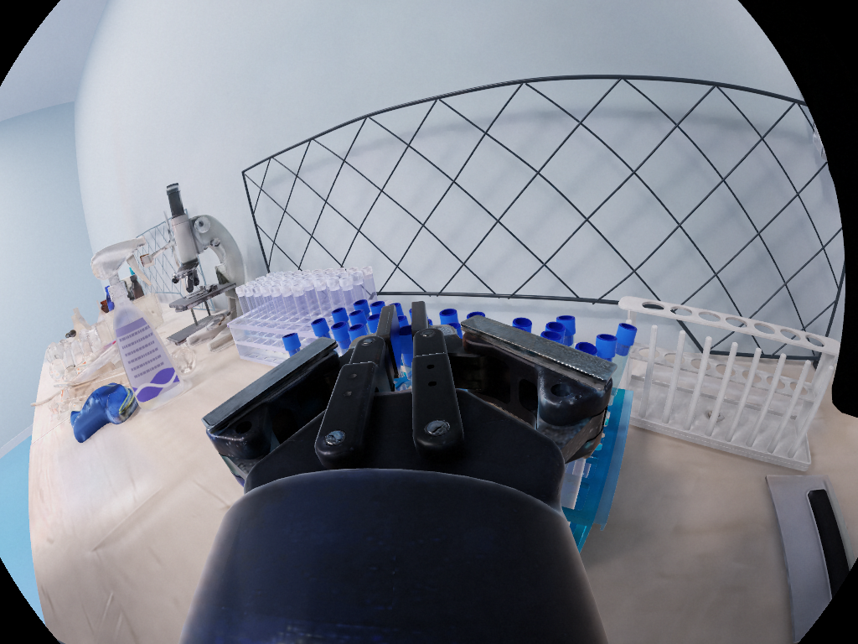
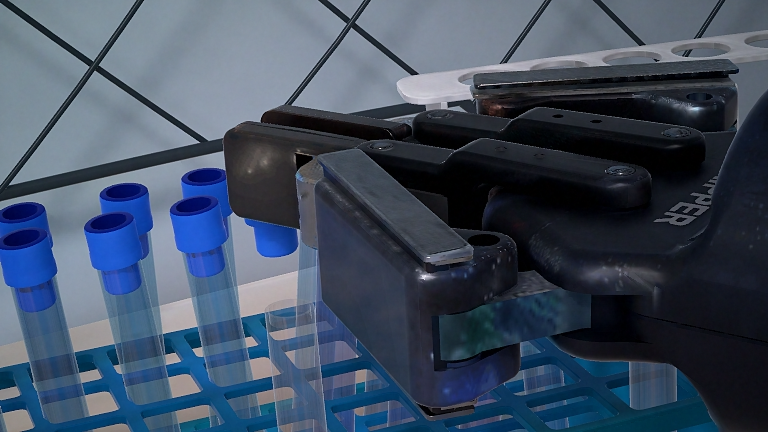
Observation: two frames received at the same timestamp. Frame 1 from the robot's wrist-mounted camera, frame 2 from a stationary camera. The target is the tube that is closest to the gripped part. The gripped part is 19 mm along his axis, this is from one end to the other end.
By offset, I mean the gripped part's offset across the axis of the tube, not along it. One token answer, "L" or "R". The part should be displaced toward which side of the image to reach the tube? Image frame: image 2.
R

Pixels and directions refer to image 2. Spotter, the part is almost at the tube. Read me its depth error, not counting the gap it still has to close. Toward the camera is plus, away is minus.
-6 mm

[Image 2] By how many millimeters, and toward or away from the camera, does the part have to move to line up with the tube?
6 mm toward the camera.
